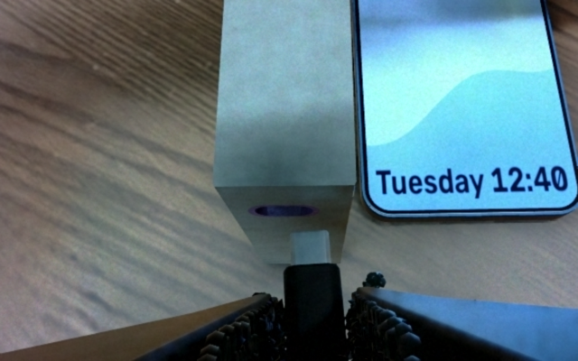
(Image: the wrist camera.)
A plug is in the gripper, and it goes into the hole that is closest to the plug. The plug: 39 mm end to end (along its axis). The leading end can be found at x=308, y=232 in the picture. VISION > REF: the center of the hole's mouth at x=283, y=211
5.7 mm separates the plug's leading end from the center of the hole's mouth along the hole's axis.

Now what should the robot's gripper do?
Tilt the plug's tail end 3.5 degrees left and 5.7 degrees away from the camera, pivoting on its leading end. Shift the plug 5.5 mm left and 3.6 mm away from the camera. Then guide it straight in.
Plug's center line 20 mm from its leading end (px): x=315, y=329
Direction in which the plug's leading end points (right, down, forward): [-0.05, -0.91, 0.42]
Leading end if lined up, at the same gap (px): x=283, y=235
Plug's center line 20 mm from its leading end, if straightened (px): x=309, y=330
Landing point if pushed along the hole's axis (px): x=308, y=206
